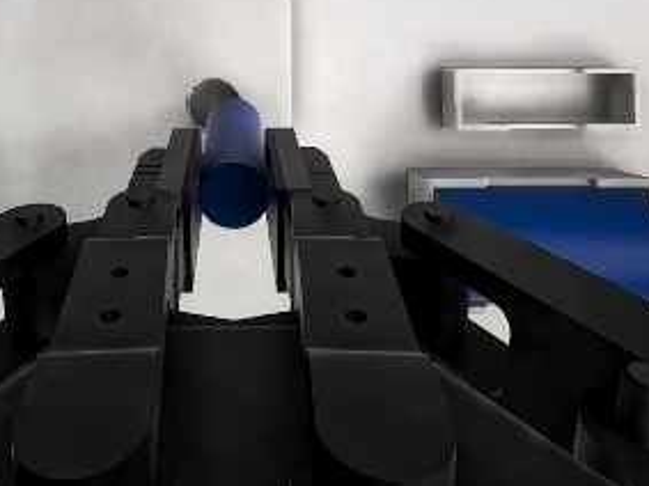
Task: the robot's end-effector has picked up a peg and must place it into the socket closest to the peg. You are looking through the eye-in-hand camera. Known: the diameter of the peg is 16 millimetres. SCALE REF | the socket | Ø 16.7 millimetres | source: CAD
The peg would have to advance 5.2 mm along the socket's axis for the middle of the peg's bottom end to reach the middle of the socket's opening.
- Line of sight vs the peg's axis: 19°
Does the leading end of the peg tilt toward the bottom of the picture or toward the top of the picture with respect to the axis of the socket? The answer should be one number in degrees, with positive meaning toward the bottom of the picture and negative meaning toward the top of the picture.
-15
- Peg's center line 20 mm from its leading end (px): (234, 148)
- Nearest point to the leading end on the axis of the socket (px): (212, 107)
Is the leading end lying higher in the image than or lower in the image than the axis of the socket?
Lower
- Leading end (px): (234, 123)
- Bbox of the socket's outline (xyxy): [185, 79, 240, 134]
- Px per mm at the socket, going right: 3.3
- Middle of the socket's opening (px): (212, 106)
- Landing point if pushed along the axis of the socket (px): (234, 122)
